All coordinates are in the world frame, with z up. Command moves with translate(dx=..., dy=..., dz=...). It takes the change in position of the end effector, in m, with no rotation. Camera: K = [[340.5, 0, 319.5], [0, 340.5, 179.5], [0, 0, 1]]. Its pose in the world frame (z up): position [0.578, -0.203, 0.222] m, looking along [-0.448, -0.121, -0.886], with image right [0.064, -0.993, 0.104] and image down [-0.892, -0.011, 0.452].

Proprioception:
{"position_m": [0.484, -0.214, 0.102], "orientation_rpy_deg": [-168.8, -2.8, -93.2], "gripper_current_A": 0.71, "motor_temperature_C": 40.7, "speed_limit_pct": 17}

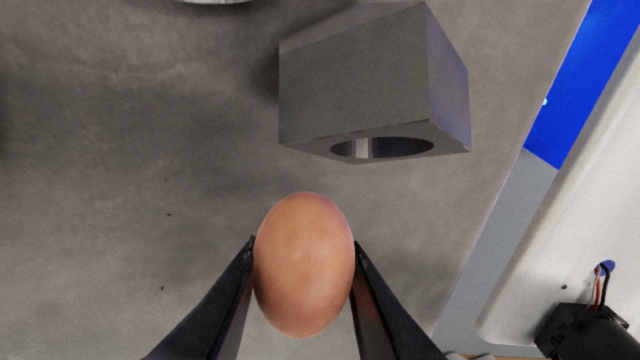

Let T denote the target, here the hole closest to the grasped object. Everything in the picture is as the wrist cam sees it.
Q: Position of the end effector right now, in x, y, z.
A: [0.484, -0.214, 0.102]
